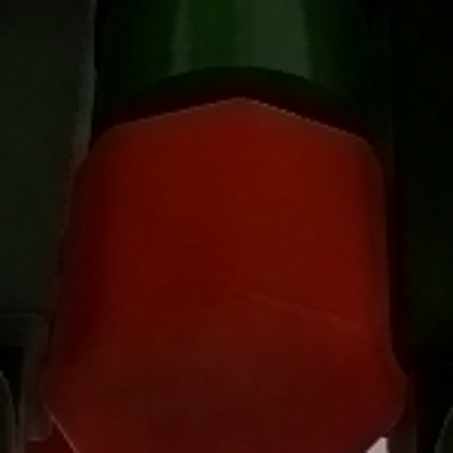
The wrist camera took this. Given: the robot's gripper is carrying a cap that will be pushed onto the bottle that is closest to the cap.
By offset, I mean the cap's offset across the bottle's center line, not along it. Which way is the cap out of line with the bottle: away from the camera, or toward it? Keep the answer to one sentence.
It is out of line away from the camera.
